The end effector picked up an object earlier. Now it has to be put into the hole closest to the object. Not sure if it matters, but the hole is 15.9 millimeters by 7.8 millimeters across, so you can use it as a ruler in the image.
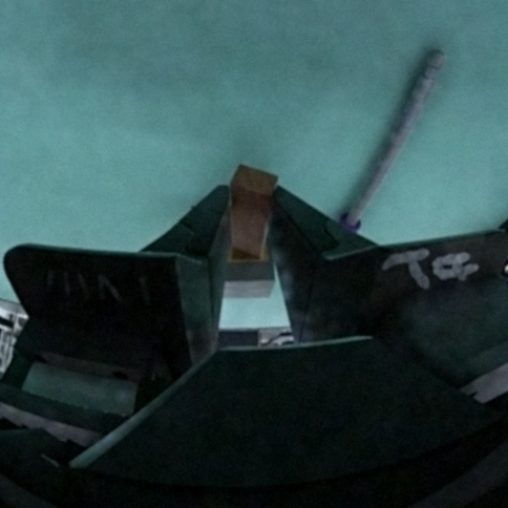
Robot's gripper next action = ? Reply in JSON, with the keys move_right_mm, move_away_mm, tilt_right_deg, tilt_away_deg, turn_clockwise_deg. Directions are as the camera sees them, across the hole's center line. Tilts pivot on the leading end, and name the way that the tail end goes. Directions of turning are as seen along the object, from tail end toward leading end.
{"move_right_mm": 0.0, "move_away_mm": 0.4, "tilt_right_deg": 0, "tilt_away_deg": 0, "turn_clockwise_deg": -23}
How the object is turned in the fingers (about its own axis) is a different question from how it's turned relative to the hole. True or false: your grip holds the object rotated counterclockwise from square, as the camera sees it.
False
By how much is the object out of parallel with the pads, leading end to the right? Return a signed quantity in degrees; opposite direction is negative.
0
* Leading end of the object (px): (247, 249)
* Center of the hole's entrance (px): (247, 252)
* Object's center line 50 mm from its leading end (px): (253, 186)
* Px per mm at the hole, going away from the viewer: 1.9
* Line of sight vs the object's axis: 25°
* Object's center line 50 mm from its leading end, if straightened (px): (254, 186)
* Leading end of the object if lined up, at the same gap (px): (247, 248)
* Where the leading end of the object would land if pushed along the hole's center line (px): (247, 253)
